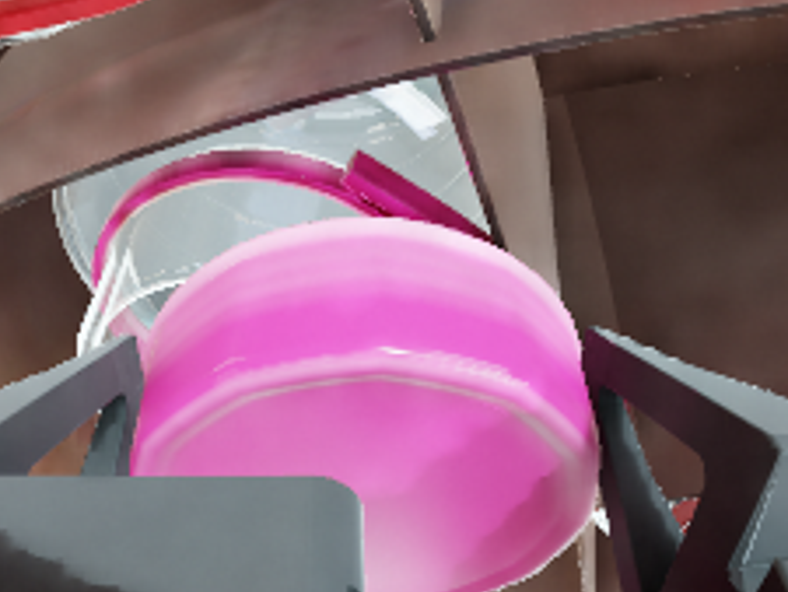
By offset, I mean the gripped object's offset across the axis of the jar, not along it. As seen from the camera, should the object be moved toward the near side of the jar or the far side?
far

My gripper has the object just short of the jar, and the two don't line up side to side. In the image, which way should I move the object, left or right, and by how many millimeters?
Left, 31 mm

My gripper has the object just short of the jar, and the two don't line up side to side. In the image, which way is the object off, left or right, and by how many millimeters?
Right, 31 mm

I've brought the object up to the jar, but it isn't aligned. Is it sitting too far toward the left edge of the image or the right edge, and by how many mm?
The right edge, 31 mm

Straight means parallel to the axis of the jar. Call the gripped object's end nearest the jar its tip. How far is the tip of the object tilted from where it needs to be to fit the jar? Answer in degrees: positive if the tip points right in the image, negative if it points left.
-4°

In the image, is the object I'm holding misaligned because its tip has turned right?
No

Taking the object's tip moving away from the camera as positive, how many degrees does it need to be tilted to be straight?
-5°
